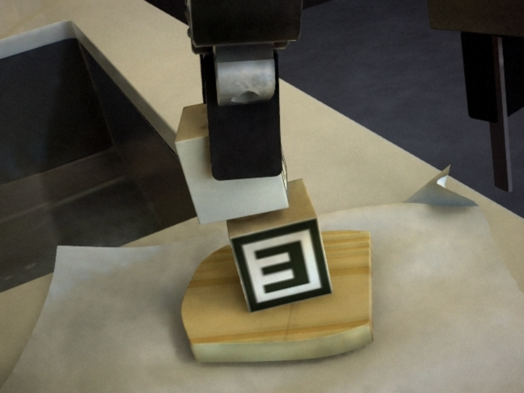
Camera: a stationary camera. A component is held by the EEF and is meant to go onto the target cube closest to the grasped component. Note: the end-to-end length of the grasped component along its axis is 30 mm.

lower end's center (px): [245, 195]
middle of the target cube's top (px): [267, 206]
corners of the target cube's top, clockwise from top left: [222, 196], [303, 176], [318, 216], [227, 238]
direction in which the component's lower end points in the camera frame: [0.22, 0.86, 0.46]
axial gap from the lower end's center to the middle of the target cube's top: 4.0 mm
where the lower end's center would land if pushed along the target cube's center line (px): [247, 205]
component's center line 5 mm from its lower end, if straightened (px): [242, 182]

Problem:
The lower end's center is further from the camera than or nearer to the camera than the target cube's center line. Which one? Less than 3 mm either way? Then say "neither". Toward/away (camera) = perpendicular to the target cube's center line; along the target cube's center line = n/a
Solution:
further

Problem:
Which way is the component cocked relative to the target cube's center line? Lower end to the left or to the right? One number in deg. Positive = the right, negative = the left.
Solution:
0.5

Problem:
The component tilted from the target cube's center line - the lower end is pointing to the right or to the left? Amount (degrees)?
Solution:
right, 0.5 deg

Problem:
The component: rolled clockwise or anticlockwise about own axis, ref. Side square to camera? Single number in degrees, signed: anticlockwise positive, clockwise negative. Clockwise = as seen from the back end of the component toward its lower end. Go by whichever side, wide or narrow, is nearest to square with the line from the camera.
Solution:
-8.2

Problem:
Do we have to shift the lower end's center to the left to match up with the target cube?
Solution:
no

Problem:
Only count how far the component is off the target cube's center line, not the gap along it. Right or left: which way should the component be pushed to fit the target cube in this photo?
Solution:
It should be pushed to the right.

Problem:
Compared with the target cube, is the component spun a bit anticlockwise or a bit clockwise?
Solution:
clockwise

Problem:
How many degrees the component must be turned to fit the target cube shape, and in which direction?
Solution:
6.4° counterclockwise
